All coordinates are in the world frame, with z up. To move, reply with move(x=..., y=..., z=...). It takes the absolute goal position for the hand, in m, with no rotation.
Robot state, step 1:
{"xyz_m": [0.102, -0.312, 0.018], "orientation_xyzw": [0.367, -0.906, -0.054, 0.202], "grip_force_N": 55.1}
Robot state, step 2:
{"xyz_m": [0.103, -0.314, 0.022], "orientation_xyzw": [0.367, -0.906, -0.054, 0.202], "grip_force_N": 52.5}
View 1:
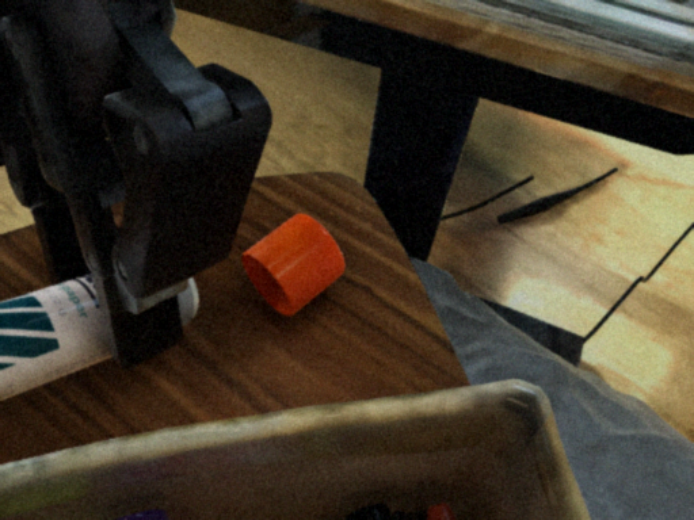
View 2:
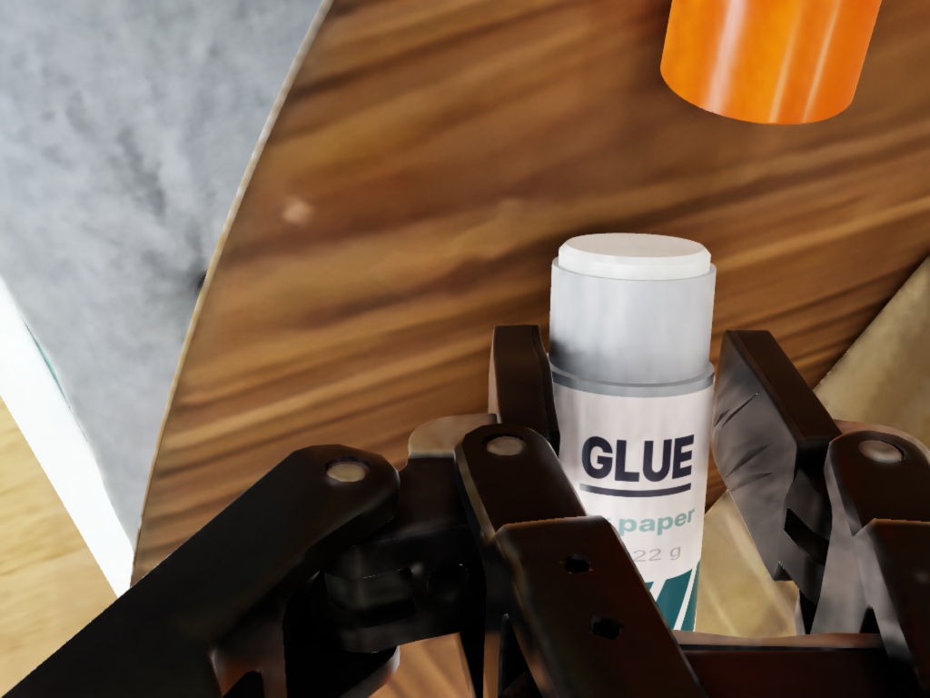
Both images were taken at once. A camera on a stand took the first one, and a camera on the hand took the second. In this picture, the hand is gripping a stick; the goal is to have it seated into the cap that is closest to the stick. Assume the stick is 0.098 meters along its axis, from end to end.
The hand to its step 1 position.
move(x=0.102, y=-0.312, z=0.018)

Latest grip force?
52.5 N
